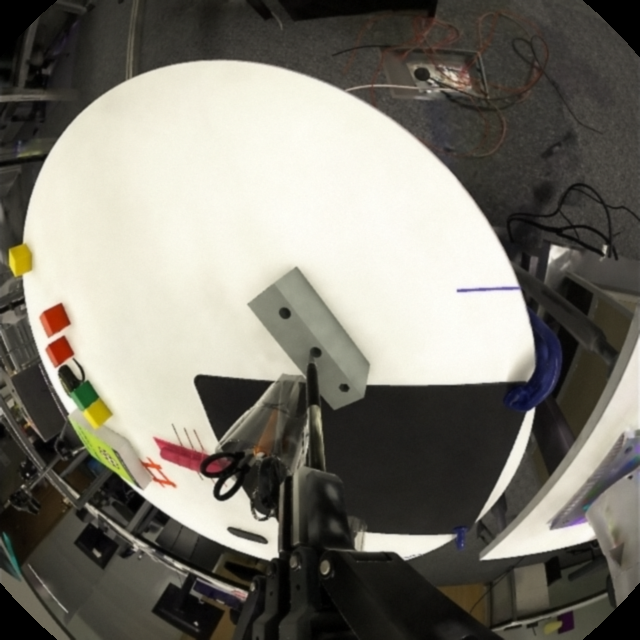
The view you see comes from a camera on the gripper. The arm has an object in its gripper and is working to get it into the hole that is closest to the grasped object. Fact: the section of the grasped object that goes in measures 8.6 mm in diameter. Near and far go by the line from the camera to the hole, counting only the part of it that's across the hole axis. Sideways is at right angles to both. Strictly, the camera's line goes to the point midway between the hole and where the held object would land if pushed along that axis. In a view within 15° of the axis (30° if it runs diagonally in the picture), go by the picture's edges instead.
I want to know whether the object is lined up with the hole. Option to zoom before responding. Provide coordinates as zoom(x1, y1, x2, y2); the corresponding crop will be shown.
zoom(270, 310, 370, 410)
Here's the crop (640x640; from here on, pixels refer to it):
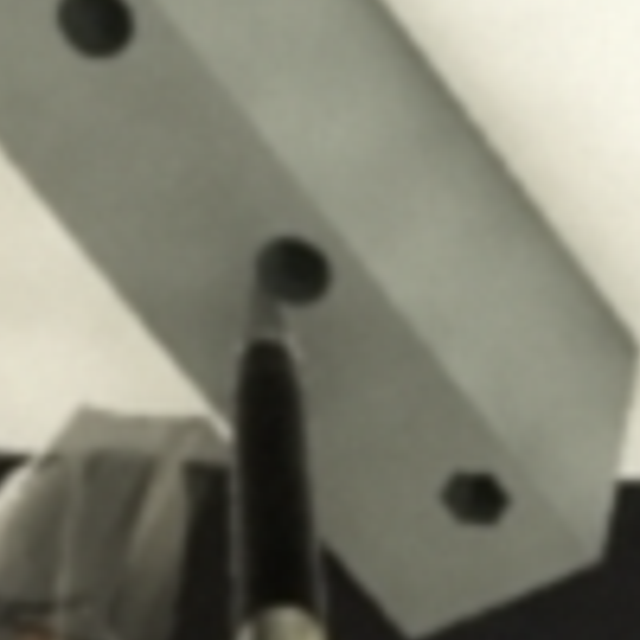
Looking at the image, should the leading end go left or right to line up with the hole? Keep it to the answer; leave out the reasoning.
right
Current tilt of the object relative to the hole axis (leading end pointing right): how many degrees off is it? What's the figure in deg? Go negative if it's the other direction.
-15
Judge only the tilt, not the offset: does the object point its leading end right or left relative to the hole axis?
left
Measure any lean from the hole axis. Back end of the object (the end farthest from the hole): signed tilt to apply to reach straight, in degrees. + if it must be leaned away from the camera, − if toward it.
8°
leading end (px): [262, 278]
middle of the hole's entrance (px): [292, 271]
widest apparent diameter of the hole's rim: 78 px
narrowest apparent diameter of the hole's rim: 64 px
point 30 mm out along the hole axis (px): [224, 402]
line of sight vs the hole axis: 34°
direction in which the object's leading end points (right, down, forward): [-0.05, -0.40, 0.91]
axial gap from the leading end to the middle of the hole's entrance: 2.6 mm
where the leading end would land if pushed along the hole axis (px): [268, 268]
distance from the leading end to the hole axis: 3.2 mm
